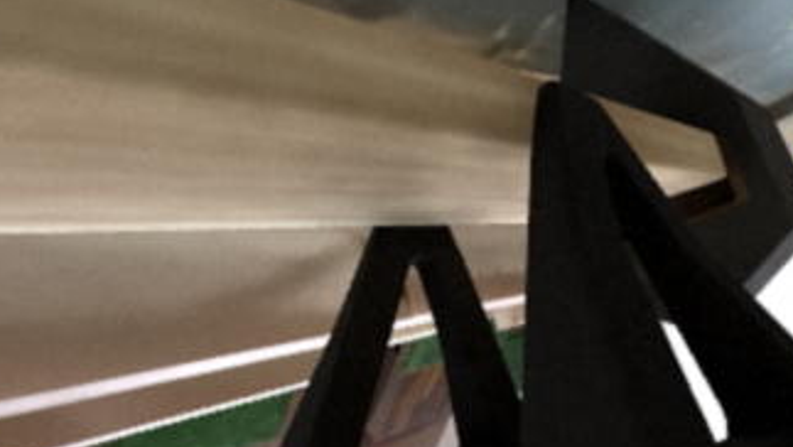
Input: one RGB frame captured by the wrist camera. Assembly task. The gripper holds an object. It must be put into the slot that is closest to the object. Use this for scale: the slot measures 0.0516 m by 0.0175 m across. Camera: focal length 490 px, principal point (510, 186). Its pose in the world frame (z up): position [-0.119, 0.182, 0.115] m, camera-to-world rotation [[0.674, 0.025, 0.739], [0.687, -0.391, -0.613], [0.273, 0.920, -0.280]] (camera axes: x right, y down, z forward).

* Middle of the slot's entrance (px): (650, 204)
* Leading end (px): (648, 181)
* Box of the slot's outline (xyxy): [580, 145, 737, 254]
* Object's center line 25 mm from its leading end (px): (607, 176)
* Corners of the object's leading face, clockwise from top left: (583, 184), (714, 131), (729, 176), (593, 222)
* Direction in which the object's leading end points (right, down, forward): [0.68, 0.04, 0.73]
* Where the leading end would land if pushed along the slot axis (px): (652, 181)

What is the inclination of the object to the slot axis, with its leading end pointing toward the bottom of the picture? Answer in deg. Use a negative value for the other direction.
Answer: +1

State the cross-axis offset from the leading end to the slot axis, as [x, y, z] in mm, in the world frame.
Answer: [0.0, -3.7, 6.5]

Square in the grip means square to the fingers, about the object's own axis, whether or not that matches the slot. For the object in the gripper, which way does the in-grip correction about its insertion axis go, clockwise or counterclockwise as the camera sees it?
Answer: counterclockwise

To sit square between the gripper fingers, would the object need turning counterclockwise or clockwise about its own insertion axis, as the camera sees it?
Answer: Counterclockwise

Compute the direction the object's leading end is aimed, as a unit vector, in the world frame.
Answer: [1.00, 0.00, 0.02]

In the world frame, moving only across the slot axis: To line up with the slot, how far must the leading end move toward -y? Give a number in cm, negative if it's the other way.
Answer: +0.37

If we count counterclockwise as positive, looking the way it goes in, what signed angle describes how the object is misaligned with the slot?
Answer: -4°

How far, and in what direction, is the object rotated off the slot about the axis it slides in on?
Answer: 4 degrees clockwise

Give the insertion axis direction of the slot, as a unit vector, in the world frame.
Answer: [1.00, 0.00, 0.00]

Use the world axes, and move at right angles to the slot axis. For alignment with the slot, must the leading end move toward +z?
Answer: Yes

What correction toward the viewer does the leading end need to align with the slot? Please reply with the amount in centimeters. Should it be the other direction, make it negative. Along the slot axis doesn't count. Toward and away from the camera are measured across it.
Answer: -0.08

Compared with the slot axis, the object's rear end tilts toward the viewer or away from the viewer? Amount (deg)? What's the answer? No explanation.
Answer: Away, 1 degree
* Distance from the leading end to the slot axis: 0.75 cm
